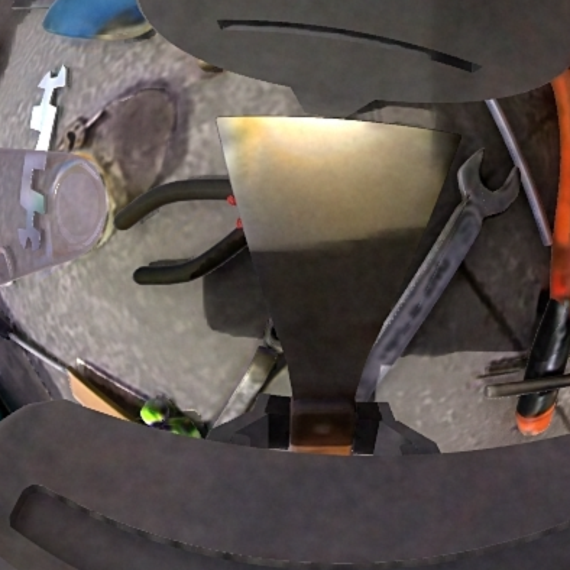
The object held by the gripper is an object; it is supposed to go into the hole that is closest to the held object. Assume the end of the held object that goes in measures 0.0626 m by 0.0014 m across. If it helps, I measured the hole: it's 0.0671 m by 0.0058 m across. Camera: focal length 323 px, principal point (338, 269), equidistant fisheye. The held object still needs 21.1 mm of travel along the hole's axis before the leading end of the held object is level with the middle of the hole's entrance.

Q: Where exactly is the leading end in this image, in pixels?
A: (344, 118)

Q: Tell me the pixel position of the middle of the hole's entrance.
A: (354, 36)

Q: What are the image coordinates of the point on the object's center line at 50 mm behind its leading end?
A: (331, 298)

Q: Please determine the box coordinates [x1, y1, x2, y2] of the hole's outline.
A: [216, 19, 483, 73]

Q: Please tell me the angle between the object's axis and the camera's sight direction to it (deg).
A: 89 deg

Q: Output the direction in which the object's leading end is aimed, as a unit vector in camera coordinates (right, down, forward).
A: [0.07, -0.90, -0.43]

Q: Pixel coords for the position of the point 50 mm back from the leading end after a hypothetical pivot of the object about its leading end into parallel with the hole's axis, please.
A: (319, 315)

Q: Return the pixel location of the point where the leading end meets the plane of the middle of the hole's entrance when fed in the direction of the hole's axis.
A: (354, 43)

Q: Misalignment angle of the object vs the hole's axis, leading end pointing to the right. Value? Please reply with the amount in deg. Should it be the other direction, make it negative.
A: -3

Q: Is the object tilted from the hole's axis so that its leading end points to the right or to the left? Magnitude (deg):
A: Left, 3 deg

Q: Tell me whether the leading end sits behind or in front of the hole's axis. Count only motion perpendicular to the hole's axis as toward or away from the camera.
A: Behind

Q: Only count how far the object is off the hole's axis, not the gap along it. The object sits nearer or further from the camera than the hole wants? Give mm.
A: Further, 3.7 mm.

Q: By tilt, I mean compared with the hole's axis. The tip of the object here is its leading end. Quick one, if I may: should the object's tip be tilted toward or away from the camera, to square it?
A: Away
